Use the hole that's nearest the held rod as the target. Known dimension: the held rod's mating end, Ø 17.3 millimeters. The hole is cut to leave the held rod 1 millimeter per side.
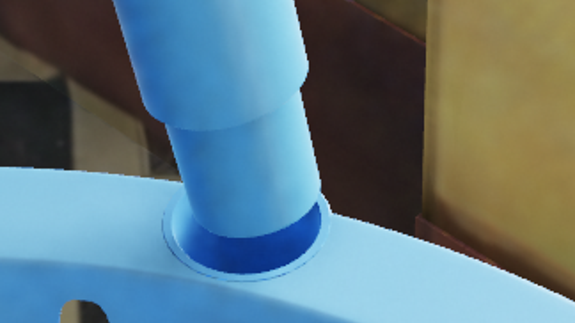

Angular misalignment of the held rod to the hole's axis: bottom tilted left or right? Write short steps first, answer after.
Bottom at x=257, y=199
20 mm back along its center line: x=222, y=71
If it were straight, that would be at x=251, y=83
The difference has a component of 27.5 px left
At about 8.06 px/mm, that's 27.5 / 8.06 = 3.4 mm
Its tail end leans asin(3.4 / 20) = 10° that way, so its bottom points right
=> Right

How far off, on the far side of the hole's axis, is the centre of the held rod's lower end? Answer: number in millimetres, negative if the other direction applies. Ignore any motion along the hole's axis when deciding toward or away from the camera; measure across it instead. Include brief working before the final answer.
Bottom at x=257, y=199, hole at x=246, y=220
Gap along the axis ≈ 5.4 mm
Pushed straight in, it lands at x=258, y=228
Its miss has a component of 9.0 px closer to the camera
Scale that way ≈ 5.31 px/mm
Offset = 9.0 / 5.31 = 1.7 mm
=> -1.7

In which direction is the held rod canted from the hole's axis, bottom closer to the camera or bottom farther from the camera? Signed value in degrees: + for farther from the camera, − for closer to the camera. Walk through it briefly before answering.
If it were straight, the held rod would be seen about 46° from end-on
It's seen about 56° from end-on
Its tail end leans 56 - 46 = 10° farther from the camera, so its bottom points closer to the camera
=> -10
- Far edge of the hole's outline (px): x=243, y=170
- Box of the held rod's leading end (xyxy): [192, 161, 321, 239]
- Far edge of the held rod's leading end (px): x=256, y=162
